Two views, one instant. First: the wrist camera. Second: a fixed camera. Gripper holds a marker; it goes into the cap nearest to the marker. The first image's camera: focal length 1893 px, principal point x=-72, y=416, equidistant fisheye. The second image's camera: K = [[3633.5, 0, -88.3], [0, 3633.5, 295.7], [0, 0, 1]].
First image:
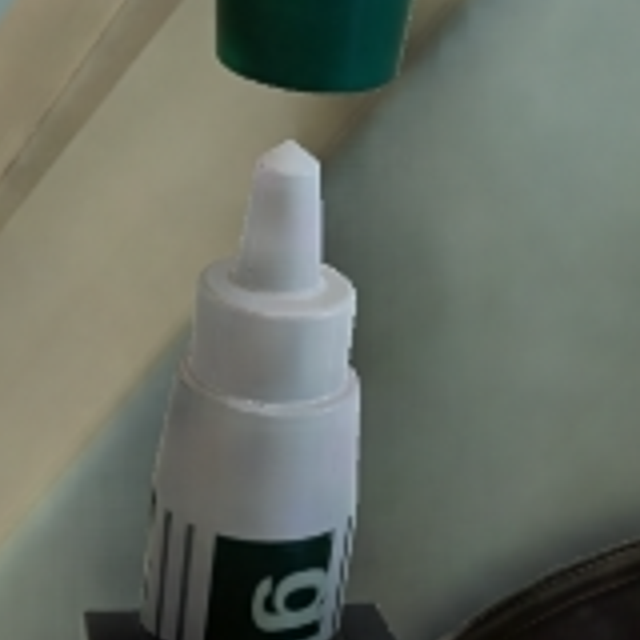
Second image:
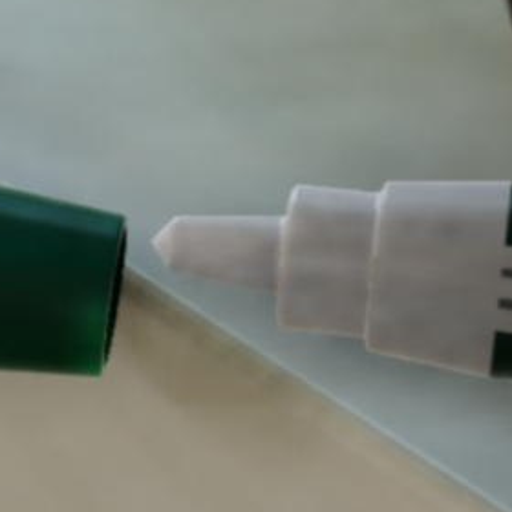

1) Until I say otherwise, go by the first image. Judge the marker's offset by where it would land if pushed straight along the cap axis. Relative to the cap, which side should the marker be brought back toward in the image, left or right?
Right
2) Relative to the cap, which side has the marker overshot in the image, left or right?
Left
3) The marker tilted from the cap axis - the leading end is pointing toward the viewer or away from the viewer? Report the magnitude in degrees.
3° away
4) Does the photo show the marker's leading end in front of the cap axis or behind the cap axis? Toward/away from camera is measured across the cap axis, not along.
in front
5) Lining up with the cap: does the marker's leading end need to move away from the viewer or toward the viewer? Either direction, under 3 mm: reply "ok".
away
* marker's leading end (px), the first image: x=290, y=138
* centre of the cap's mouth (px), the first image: x=306, y=63
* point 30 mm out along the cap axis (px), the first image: x=271, y=383
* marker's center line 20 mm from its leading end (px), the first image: x=267, y=370
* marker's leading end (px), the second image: x=150, y=241
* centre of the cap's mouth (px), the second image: x=115, y=296
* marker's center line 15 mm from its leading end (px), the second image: x=318, y=259
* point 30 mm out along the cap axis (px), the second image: x=441, y=346
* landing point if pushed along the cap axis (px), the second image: x=118, y=236
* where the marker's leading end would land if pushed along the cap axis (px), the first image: x=294, y=103
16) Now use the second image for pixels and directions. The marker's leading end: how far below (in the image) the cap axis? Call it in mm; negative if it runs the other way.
-5
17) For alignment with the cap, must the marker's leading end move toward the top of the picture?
no
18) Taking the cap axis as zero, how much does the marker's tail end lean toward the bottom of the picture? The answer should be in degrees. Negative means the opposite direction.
-2
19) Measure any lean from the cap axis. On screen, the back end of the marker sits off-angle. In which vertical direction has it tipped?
Up
